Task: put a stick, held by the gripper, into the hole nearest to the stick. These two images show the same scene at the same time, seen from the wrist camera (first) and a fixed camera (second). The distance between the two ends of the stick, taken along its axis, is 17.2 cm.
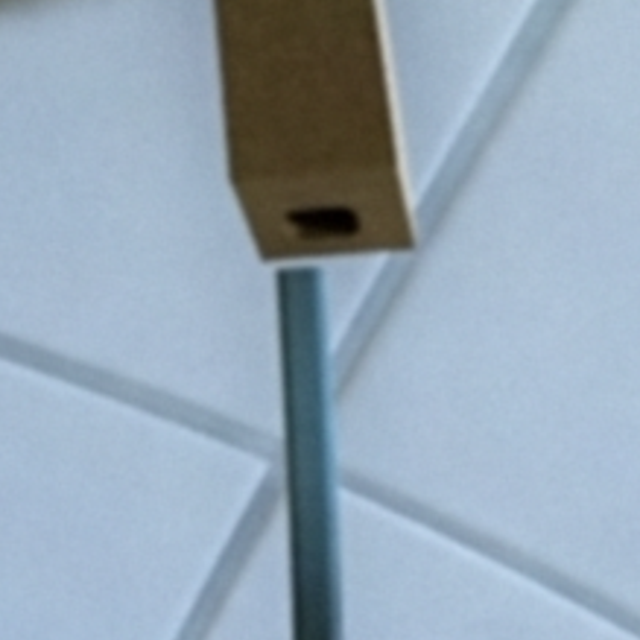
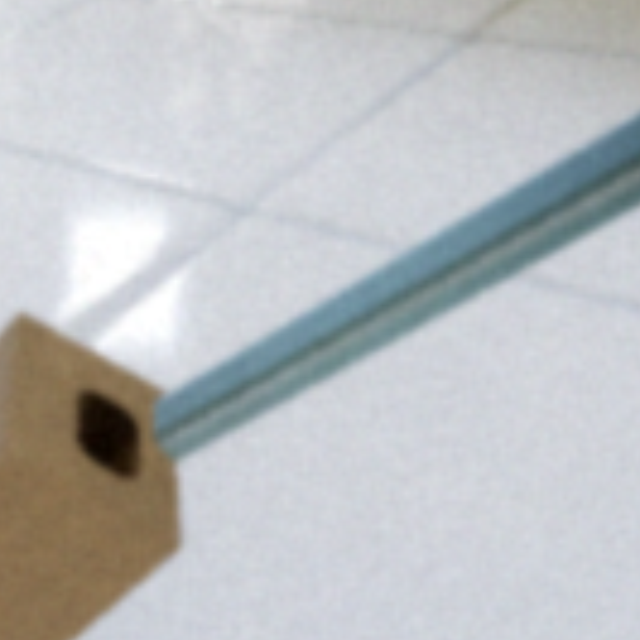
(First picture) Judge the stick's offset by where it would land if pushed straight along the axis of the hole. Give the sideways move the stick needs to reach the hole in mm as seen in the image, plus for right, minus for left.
+2.2 mm
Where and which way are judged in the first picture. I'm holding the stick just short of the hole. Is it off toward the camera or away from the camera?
It's off away from the camera.
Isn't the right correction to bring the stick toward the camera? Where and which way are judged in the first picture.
Yes
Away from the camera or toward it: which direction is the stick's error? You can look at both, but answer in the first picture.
Away from the camera.
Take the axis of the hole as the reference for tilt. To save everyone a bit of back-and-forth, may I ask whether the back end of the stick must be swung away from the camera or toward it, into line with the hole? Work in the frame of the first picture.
Toward
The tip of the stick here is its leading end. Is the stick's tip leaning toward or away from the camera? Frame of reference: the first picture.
It's leaning toward the camera.
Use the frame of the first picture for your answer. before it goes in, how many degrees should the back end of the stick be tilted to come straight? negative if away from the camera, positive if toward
+12°
